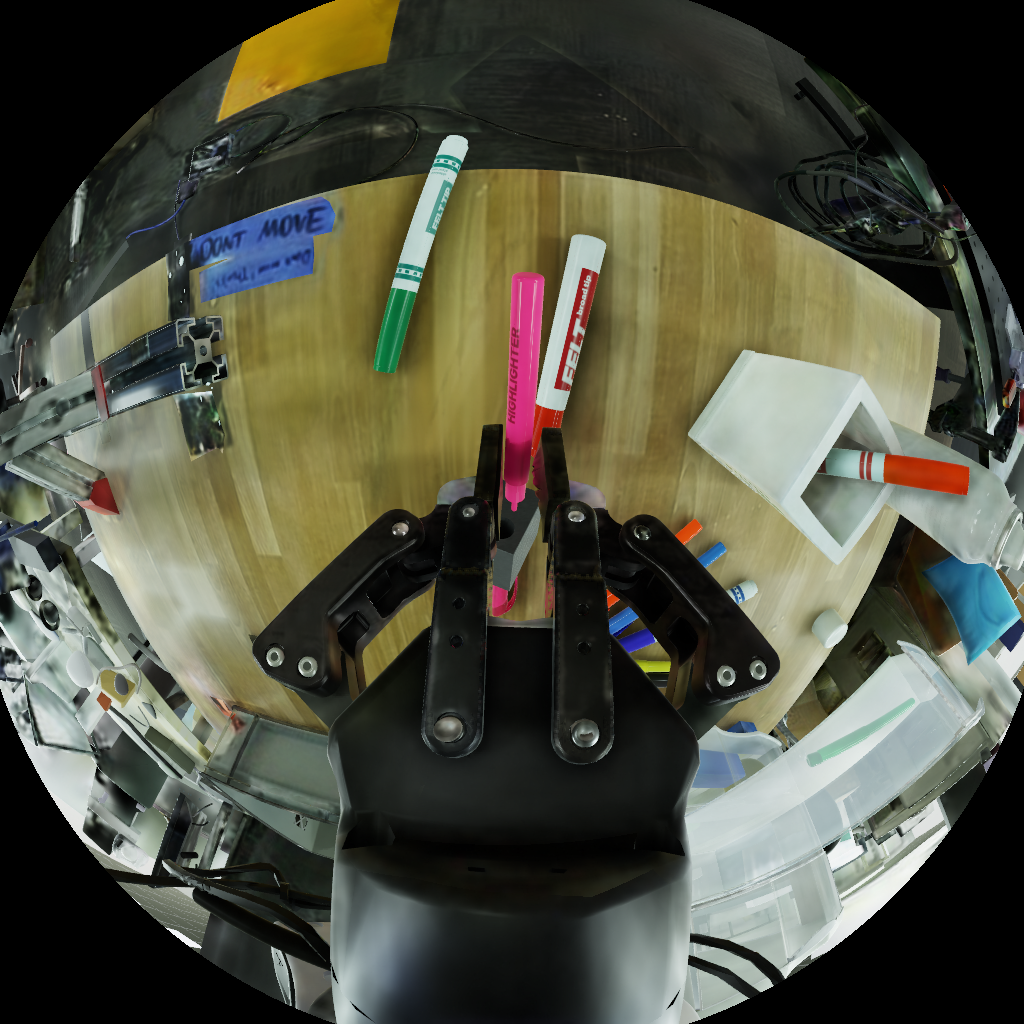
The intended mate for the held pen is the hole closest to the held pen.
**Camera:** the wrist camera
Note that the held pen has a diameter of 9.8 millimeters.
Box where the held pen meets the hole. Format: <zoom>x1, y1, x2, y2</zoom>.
<zoom>470, 420, 610, 560</zoom>
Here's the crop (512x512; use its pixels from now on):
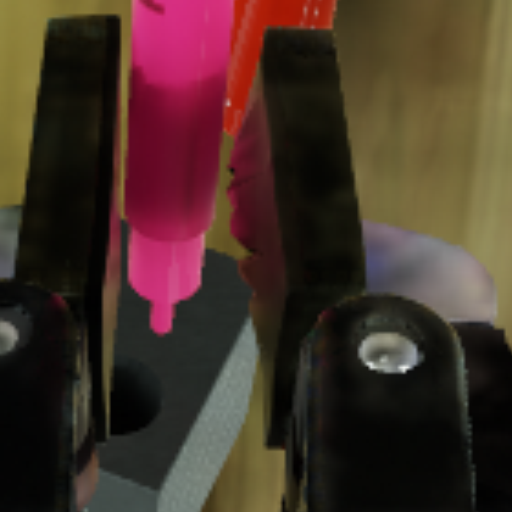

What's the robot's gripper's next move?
Move the held pen 5.2 mm to the left and 1.9 mm nearer to the camera. Then slide it straight in.

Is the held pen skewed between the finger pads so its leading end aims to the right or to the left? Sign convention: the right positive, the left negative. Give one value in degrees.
-1
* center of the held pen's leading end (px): (161, 330)
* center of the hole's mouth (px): (112, 394)
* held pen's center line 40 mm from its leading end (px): (177, 63)
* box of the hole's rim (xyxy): [62, 354, 163, 435]
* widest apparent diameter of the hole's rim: 102 px
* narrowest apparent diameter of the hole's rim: 80 px
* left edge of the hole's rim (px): (61, 389)
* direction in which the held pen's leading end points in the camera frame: [-0.04, 0.64, 0.77]
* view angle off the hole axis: 38 deg
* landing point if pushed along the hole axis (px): (155, 385)
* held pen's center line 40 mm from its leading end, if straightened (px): (188, 63)
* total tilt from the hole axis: 1 deg
